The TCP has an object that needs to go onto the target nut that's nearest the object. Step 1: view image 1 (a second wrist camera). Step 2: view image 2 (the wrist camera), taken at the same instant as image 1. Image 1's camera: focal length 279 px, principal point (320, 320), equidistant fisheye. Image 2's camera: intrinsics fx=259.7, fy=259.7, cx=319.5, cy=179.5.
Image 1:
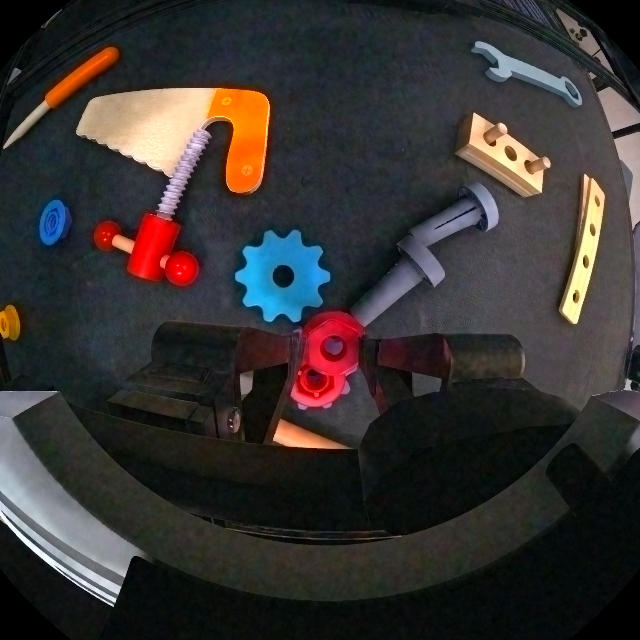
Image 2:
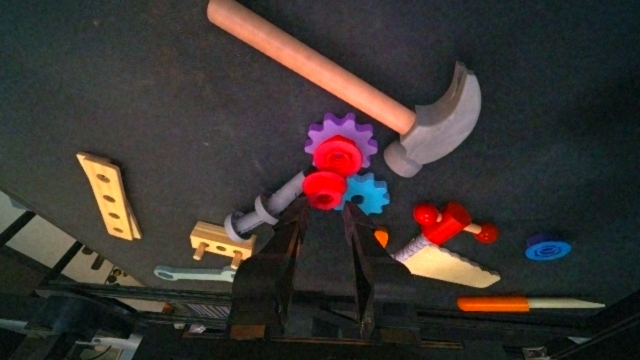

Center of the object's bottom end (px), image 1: (333, 343)
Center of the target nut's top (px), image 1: (315, 379)
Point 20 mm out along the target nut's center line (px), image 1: (317, 394)
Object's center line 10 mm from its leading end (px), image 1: (333, 347)
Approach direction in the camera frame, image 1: [-0.07, -0.16, 0.98]
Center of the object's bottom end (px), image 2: (324, 185)
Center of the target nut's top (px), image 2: (337, 161)
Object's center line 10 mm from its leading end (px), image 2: (324, 196)
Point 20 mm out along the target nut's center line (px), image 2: (335, 181)
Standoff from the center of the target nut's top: 4.5 mm
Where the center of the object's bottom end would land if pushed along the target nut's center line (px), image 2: (325, 181)
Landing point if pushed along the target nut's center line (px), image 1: (332, 341)
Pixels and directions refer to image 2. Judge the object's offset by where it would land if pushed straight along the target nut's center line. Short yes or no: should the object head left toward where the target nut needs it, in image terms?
No
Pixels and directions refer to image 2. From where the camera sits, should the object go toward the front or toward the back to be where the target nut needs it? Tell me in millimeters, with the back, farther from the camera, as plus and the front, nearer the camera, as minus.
-22.6 mm
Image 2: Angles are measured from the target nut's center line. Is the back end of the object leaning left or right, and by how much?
Right, 6°
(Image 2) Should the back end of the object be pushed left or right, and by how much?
Left, 6°
